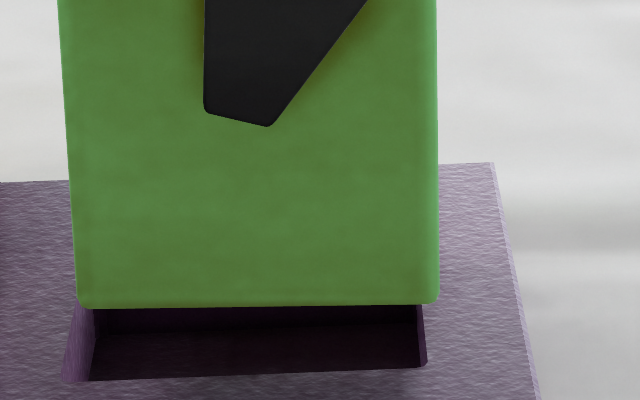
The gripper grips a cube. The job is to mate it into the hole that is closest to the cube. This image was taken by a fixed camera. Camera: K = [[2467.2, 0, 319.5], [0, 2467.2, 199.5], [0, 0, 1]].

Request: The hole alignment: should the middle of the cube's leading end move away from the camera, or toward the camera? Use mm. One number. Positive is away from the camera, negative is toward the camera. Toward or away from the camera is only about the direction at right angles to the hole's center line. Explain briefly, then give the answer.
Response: Lower end at (266, 244), hole at (247, 300)
Gap along the axis ≈ 9.9 mm
Pushed straight in, it lands at (269, 295)
Its miss has a component of 3.3 px away from the camera
Scale that way ≈ 2.26 px/mm
Offset = 3.3 / 2.26 = 1.5 mm
So: -1.5
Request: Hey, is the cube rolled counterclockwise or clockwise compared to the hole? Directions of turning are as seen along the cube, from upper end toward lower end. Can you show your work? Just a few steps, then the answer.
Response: Across its lower end, its midline runs from (97, 246) to (435, 241)
Matched to the hole, that would run from (97, 248) to (435, 239)
So it's rolled about 2° clockwise
So: Clockwise
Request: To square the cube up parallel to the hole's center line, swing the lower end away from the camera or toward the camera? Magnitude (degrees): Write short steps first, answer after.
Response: Lower end at (266, 244)
10 mm back along its center line: (264, 191)
If it were straight, that would be at (263, 191)
The difference has a component of 0.3 px away from the camera
At about 2.07 px/mm, that's 0.3 / 2.07 = 0.1 mm
Its upper end leans asin(0.1 / 10) = 1° that way, so its lower end points toward the camera
So: Away, 1°
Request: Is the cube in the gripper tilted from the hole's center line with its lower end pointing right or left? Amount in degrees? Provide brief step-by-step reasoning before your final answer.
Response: Lower end at (266, 244)
10 mm back along its center line: (264, 191)
If it were straight, that would be at (263, 191)
The difference has a component of 0.9 px right
At about 5.74 px/mm, that's 0.9 / 5.74 = 0.2 mm
Its upper end leans asin(0.2 / 10) = 1° that way, so its lower end points left
So: Left, 1°
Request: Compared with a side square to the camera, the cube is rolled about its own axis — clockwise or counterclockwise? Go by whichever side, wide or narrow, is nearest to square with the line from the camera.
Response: Clockwise
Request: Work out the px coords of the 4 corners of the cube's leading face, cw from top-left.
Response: (115, 188), (433, 183), (438, 308), (77, 313)
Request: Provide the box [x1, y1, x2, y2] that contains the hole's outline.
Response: [58, 228, 428, 382]
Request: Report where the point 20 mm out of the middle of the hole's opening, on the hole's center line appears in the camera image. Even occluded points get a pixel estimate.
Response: (241, 194)
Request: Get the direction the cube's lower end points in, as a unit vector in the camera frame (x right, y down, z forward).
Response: [0.03, 0.94, 0.35]
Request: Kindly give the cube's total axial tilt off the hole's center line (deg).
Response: 1°
